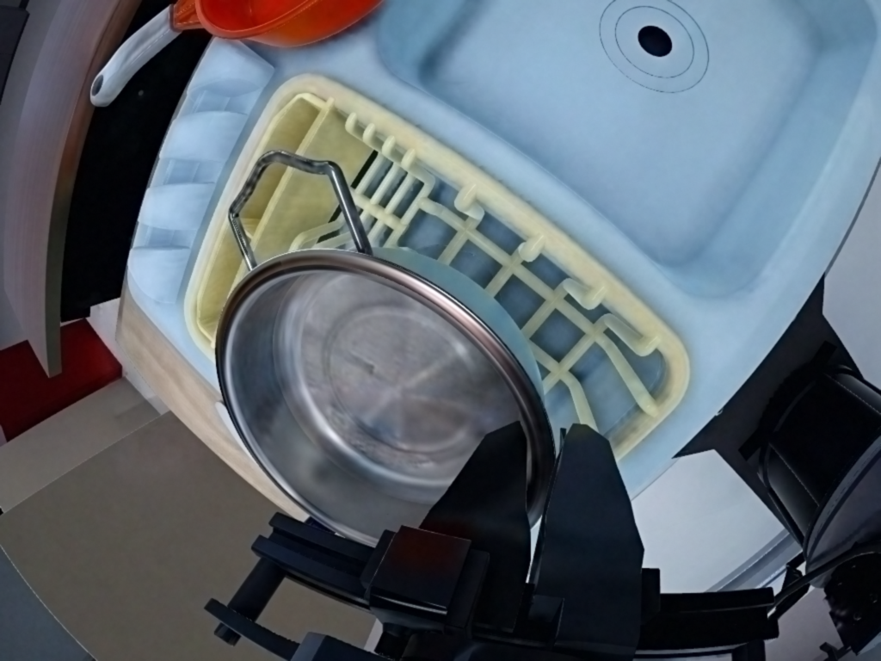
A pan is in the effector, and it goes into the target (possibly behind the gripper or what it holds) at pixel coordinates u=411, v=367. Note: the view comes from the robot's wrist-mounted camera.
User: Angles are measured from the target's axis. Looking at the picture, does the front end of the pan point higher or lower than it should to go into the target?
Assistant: higher
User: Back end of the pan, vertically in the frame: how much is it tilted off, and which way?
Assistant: 7°, down
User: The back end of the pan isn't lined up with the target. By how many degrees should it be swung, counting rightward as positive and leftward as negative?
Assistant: +7°
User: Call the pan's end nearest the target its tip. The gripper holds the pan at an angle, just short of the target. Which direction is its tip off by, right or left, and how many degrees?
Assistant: Right, 7 degrees
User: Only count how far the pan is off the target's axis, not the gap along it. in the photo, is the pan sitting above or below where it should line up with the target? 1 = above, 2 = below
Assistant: 2
